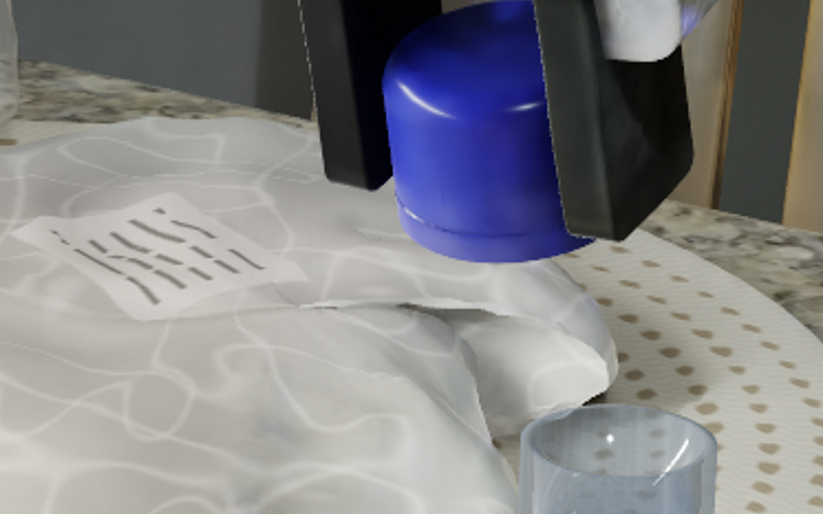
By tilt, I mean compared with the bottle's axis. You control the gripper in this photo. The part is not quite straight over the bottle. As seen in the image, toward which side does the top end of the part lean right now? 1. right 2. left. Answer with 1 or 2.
2

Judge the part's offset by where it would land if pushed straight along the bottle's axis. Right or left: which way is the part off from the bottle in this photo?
It's off to the left.

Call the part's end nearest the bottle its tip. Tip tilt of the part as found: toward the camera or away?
As found, the tip is tilted 10° away from the camera.

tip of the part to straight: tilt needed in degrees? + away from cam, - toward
-10°
